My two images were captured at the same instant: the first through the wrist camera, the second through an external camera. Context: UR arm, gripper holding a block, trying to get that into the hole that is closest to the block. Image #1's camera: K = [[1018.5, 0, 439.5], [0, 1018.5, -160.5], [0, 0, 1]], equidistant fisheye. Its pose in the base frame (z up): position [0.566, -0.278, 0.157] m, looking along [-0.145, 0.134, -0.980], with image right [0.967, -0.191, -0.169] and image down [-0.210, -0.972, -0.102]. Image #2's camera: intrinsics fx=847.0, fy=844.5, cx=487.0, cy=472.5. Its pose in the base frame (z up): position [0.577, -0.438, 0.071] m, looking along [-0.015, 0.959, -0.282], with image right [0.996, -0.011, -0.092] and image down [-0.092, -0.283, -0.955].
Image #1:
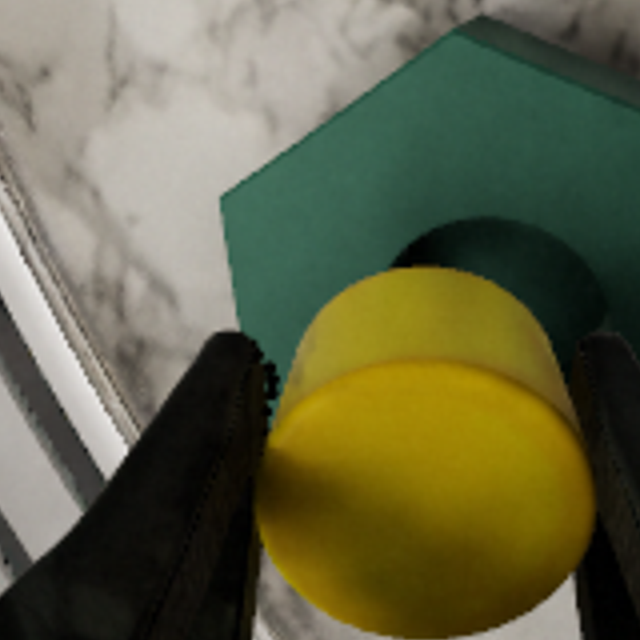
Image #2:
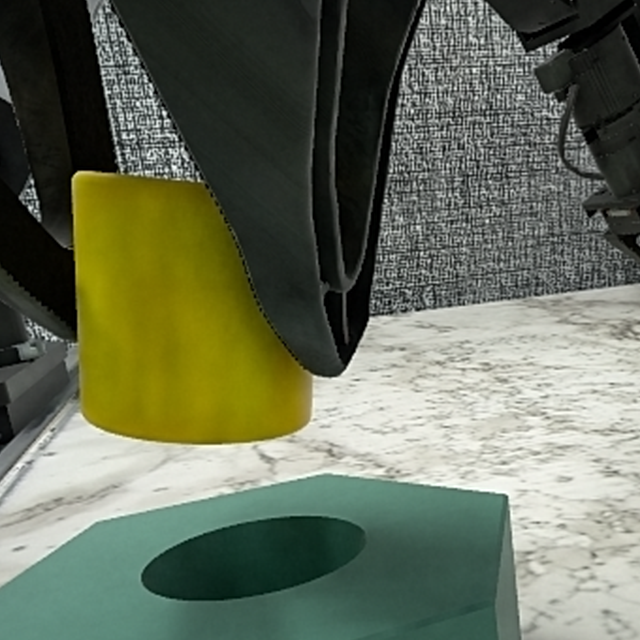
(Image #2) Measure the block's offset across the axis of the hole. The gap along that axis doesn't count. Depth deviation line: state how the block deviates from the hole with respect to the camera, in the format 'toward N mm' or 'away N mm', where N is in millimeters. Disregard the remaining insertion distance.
away 2.7 mm
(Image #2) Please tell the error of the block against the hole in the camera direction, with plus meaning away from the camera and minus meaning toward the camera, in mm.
+2.7 mm
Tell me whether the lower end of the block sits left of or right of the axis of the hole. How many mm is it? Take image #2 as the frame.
left, 4.1 mm
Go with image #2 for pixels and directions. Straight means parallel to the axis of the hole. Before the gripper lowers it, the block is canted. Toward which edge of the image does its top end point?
Right
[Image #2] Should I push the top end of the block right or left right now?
Left
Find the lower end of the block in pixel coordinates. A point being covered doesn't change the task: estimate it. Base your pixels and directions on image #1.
(425, 385)
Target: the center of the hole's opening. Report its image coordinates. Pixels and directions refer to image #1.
(489, 328)
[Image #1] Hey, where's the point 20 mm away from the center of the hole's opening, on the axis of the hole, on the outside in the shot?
(468, 390)
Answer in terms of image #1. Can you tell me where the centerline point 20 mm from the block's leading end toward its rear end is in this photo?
(425, 461)
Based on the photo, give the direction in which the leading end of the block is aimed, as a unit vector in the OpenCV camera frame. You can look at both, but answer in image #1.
[-0.02, 0.14, 0.99]
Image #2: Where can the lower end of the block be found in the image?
(201, 418)
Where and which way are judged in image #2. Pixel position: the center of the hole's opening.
(257, 553)
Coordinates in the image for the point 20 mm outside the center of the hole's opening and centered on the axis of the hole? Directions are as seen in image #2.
(232, 417)
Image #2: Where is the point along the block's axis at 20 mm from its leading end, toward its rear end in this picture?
(201, 270)
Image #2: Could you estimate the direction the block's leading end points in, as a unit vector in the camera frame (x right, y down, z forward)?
[-0.10, 0.95, 0.28]
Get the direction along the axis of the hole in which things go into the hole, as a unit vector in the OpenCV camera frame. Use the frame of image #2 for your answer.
[0.09, 0.95, 0.28]
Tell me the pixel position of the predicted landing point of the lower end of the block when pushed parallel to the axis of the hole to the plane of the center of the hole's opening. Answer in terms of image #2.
(227, 552)
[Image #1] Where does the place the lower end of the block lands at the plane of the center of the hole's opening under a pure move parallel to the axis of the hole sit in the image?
(453, 324)
